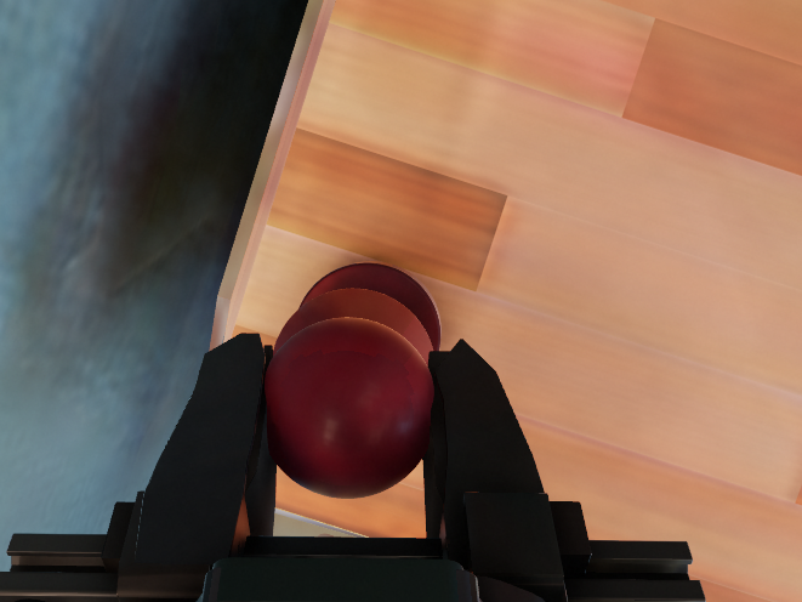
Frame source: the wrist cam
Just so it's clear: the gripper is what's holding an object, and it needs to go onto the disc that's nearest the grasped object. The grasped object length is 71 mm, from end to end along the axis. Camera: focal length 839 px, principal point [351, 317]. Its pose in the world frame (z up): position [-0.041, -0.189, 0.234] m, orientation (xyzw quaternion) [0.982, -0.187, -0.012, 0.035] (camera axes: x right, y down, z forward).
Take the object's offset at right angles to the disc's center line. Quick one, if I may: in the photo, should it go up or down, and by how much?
Up, 5 mm
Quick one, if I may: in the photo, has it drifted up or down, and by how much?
Down, 5 mm
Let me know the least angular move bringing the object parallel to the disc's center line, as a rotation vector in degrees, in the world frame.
[1, 0, 0]
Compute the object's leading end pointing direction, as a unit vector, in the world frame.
[0.00, -0.02, -1.00]
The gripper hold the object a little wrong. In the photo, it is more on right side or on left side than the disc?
Left side
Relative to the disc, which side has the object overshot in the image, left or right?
Left
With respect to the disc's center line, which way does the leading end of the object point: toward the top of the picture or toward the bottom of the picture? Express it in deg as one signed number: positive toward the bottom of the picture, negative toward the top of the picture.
+1
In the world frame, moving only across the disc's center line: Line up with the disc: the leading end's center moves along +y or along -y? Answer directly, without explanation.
+y
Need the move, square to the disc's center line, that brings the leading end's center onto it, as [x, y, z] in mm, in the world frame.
[5.1, 3.7, 0.0]
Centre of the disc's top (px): [366, 337]
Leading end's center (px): [353, 370]
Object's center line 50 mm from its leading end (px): [349, 402]
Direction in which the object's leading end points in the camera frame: [0.02, -0.05, 1.00]
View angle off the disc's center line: 5 degrees
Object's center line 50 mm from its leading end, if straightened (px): [350, 408]
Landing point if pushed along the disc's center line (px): [354, 356]
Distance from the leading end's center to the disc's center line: 6 mm
